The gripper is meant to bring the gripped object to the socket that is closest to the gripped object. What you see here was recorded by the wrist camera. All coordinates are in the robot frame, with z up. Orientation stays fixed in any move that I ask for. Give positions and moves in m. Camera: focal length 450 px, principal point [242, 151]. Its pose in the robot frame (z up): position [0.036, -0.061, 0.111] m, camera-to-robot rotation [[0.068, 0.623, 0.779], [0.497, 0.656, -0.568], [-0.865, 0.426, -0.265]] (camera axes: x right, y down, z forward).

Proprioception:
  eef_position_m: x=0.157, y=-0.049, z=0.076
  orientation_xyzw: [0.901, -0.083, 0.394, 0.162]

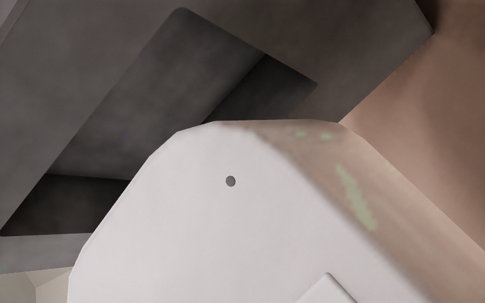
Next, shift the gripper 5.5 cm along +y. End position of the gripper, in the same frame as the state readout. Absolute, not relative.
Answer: x=0.157, y=0.006, z=0.076

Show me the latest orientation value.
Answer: [0.901, -0.083, 0.394, 0.162]
